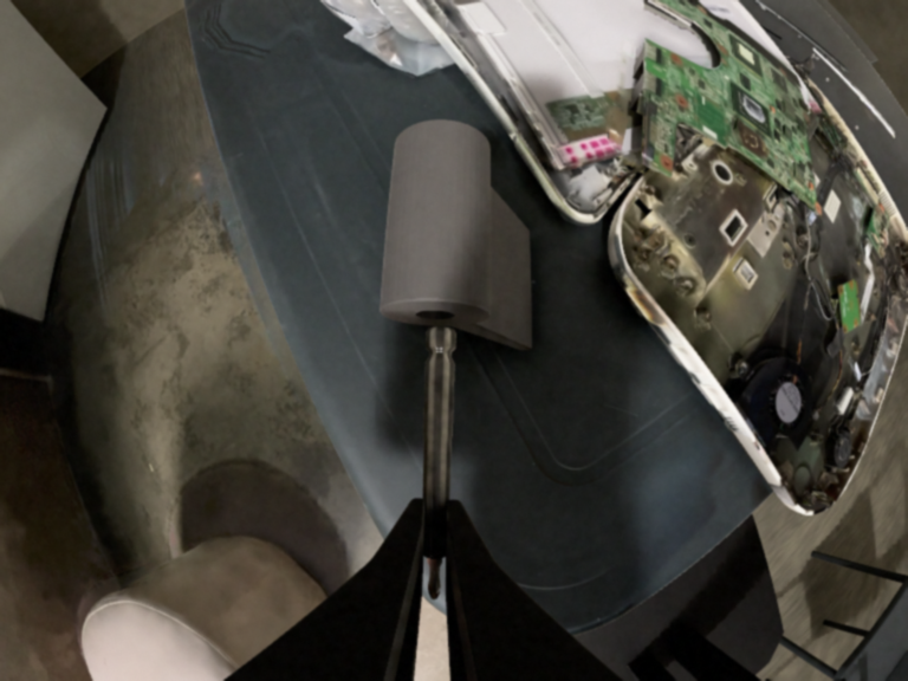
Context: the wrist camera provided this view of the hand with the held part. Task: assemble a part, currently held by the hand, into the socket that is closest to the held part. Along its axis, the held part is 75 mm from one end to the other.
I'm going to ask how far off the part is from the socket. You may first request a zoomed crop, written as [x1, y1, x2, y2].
[380, 280, 530, 430]
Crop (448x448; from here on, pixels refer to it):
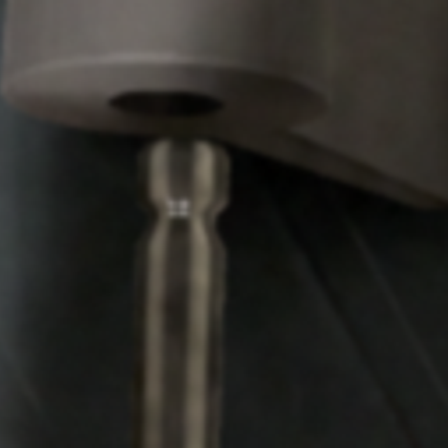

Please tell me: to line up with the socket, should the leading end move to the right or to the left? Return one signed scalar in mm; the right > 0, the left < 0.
-2

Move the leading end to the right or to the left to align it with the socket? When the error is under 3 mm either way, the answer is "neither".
neither

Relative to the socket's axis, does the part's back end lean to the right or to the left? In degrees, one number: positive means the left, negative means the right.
0

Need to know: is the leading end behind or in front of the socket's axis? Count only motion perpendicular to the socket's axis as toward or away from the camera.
In front

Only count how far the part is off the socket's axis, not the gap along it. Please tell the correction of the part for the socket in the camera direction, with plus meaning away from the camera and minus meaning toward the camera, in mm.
+4 mm

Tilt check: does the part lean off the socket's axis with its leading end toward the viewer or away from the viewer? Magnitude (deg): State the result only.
3° toward

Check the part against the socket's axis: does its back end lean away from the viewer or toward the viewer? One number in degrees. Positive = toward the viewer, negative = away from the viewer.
-3

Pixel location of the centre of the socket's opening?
(166, 104)

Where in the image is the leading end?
(183, 145)

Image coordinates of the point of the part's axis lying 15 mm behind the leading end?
(178, 317)

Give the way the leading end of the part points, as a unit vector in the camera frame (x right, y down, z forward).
[0.03, -0.99, 0.12]

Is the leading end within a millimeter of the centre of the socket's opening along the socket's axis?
No

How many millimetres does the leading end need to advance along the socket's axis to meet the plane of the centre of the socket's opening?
5 mm
